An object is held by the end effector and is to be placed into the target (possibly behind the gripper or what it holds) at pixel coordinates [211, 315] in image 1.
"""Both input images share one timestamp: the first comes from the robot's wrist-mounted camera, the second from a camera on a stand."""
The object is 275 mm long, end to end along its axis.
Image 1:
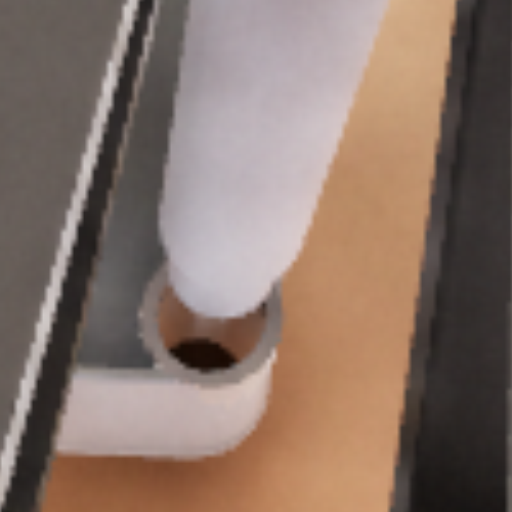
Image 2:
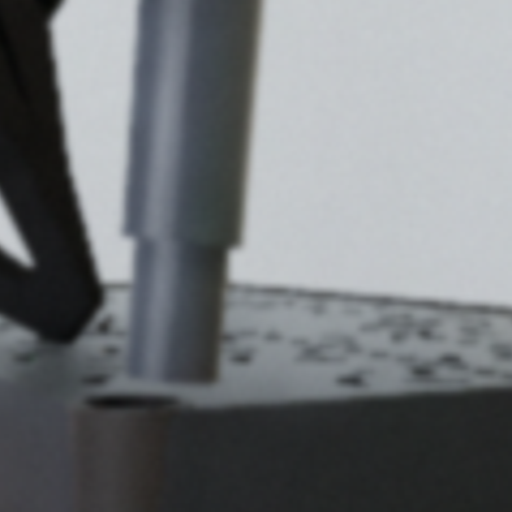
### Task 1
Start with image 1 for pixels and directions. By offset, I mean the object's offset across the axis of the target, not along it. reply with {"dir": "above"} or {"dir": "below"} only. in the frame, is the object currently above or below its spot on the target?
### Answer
{"dir": "above"}

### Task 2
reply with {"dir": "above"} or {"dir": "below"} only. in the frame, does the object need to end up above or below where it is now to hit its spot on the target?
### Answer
{"dir": "below"}

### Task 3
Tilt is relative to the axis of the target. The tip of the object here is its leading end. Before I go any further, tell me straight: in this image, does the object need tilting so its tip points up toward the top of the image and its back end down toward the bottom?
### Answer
Yes

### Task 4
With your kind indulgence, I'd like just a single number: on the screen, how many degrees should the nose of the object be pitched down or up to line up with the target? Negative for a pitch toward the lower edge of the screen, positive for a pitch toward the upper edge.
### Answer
+5°

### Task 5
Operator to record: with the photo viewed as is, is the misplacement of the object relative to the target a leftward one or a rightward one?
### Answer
Rightward
